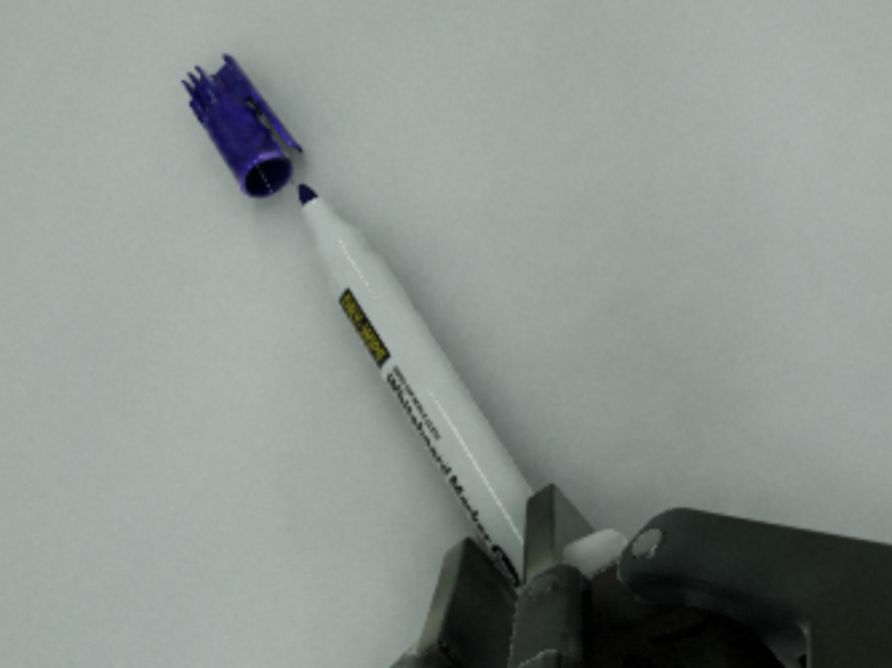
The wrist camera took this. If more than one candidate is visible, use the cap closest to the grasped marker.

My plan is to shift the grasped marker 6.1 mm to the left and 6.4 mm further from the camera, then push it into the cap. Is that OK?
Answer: Not yet. Swing the grasped marker's rear end 4° nearer to the camera, pivoting on its leading end. Then make that move, and push it straight in.

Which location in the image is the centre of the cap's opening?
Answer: (267, 177)

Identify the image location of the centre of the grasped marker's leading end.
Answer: (300, 185)

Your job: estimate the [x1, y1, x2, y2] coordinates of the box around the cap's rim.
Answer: [244, 158, 289, 195]

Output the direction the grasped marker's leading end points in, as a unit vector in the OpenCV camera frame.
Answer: [-0.52, -0.81, 0.26]

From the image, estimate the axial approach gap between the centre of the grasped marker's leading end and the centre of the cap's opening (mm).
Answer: 12.5 mm

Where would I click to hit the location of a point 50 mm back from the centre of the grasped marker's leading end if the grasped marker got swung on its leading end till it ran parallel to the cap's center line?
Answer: (400, 335)

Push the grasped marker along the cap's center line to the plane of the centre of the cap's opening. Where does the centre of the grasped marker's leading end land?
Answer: (277, 151)

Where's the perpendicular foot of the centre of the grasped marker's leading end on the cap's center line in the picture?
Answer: (288, 210)
